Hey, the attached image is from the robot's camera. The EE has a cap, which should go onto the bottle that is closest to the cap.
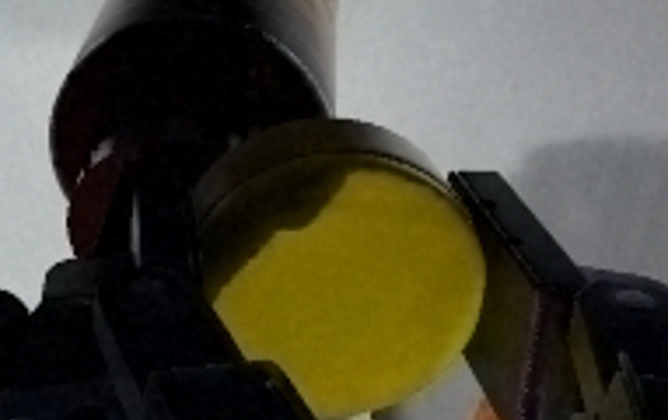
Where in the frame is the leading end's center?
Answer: (316, 243)
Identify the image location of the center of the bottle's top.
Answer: (169, 234)
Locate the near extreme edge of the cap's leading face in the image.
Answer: (336, 117)
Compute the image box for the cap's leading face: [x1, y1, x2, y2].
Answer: [177, 117, 457, 357]
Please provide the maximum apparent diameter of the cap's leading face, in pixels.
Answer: 282 px
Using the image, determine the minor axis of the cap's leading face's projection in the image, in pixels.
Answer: 236 px
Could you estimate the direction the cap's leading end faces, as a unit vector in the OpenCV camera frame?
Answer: [0.00, -0.41, 0.91]
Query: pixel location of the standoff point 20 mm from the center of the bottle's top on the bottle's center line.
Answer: (150, 314)
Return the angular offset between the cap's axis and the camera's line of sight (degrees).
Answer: 33°
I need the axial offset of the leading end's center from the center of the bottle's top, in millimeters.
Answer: 7.5 mm
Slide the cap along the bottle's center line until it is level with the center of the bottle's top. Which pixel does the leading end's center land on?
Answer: (317, 215)
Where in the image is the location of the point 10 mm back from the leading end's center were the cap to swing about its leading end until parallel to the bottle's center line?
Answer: (315, 285)
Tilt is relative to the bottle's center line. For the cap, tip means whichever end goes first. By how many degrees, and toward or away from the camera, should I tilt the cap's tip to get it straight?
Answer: 4 degrees, toward the camera.
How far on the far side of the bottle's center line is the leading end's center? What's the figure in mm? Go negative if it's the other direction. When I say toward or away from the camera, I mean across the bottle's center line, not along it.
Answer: -7.5
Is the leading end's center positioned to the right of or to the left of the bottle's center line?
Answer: Right
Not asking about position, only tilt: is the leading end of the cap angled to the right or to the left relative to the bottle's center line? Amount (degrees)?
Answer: Left, 10°
